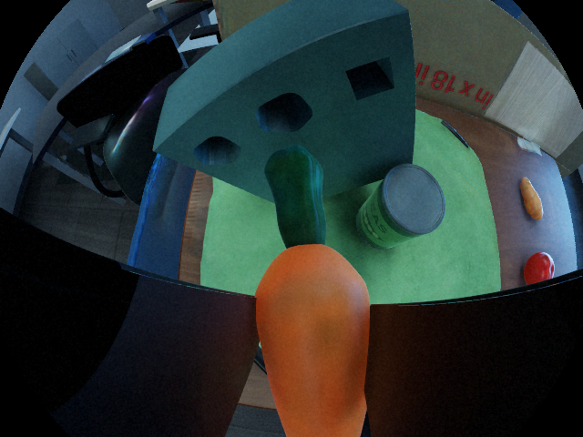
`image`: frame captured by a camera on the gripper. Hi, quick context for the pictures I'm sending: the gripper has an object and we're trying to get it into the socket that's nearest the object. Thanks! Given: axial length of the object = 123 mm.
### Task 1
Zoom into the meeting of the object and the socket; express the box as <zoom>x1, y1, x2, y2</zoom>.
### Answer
<zoom>90, 0, 450, 360</zoom>
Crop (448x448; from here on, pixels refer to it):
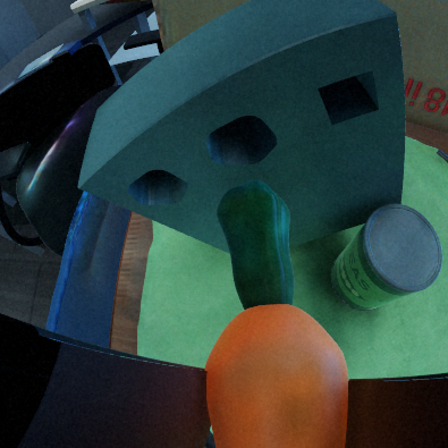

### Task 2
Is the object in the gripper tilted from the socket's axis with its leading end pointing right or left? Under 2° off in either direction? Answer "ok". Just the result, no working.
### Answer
ok

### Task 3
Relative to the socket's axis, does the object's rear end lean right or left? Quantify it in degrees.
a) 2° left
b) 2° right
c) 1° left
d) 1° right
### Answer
a

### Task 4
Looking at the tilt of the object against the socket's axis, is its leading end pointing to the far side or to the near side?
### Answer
far side

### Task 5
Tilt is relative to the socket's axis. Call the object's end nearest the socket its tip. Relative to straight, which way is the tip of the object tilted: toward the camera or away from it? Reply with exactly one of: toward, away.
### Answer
away

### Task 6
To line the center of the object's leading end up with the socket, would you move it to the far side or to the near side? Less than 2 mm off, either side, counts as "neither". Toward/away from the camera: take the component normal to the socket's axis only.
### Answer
neither

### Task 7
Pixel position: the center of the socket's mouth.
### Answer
(242, 143)

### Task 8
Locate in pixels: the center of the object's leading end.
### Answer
(249, 191)

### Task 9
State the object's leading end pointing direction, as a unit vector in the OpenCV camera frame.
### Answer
[-0.13, -0.94, 0.32]

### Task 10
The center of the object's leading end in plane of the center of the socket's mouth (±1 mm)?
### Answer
no

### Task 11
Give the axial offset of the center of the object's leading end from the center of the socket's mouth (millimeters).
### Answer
16.9 mm

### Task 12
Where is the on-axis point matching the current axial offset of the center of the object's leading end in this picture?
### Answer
(251, 190)

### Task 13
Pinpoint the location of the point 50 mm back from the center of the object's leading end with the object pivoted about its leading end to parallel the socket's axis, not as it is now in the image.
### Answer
(286, 399)

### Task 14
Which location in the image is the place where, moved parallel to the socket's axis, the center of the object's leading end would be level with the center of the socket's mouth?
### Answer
(239, 144)

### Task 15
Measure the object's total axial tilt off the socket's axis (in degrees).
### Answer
3°
